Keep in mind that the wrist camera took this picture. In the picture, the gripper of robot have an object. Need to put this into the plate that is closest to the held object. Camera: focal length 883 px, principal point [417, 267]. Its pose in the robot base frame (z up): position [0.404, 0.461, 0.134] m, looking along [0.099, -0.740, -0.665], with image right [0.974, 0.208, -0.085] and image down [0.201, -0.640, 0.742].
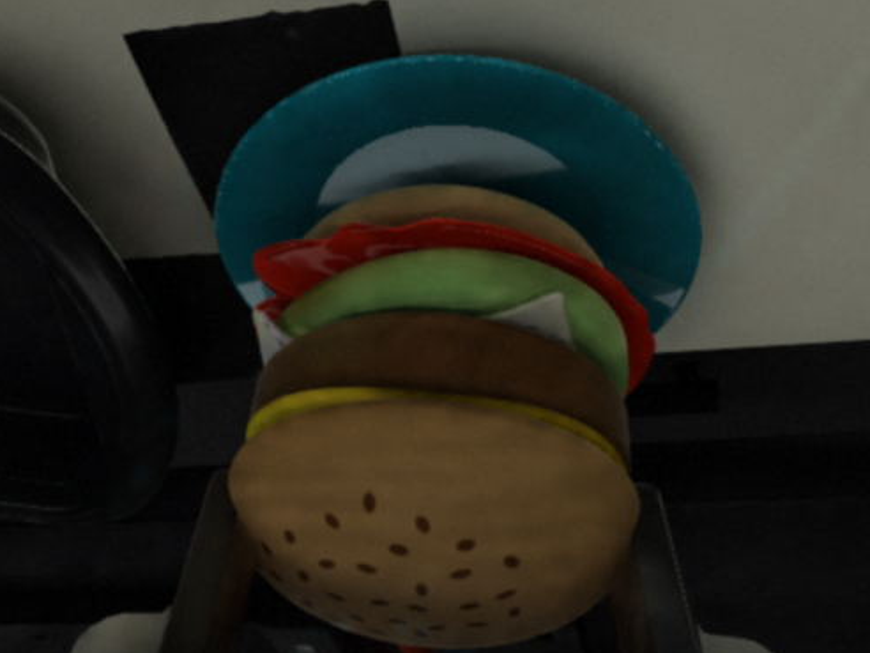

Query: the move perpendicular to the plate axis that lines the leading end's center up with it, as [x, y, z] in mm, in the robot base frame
[0.7, 1.1, 0.0]
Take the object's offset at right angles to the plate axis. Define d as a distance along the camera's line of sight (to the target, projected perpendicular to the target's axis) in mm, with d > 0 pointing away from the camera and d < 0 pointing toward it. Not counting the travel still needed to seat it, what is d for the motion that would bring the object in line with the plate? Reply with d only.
-1
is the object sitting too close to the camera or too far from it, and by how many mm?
too far from the camera, 1 mm
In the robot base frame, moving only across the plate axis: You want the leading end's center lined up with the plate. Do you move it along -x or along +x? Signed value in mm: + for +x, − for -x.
1
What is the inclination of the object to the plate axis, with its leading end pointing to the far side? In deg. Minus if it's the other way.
-5
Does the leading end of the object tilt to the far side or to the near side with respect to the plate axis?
Near side
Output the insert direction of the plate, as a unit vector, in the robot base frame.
[0.00, 0.00, -1.00]
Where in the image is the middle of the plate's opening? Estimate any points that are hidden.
[453, 258]
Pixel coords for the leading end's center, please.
[447, 278]
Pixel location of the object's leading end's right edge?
[593, 288]
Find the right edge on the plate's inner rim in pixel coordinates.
[682, 277]
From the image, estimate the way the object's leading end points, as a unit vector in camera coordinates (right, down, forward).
[0.08, -0.80, 0.60]
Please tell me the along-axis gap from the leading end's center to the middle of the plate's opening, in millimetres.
5
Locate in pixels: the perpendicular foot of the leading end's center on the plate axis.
[452, 275]
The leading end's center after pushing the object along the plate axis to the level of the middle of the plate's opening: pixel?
[449, 261]
